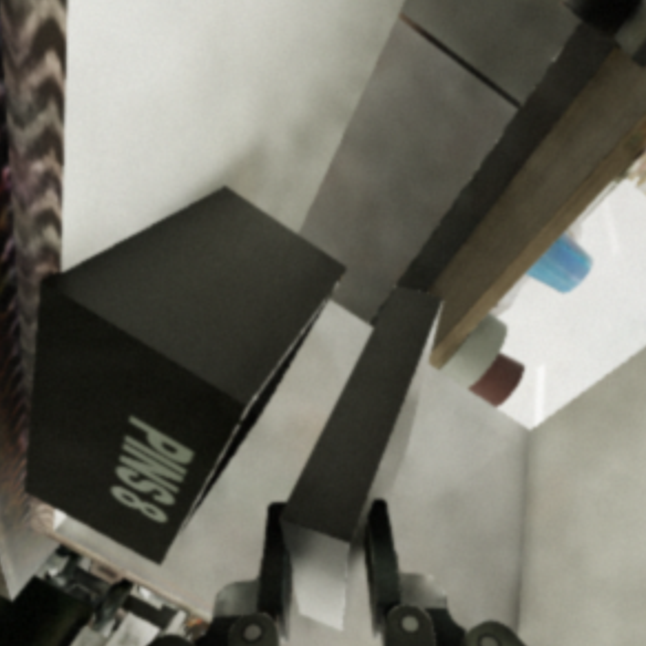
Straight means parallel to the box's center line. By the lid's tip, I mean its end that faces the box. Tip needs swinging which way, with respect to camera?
Toward the camera.

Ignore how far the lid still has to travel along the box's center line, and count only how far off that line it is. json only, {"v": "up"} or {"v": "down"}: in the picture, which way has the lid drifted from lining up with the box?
{"v": "up"}

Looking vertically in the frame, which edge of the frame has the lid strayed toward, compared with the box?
The top edge

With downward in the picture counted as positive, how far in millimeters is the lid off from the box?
-1.9 mm

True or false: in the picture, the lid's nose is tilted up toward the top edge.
False

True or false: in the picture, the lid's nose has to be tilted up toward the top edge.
True
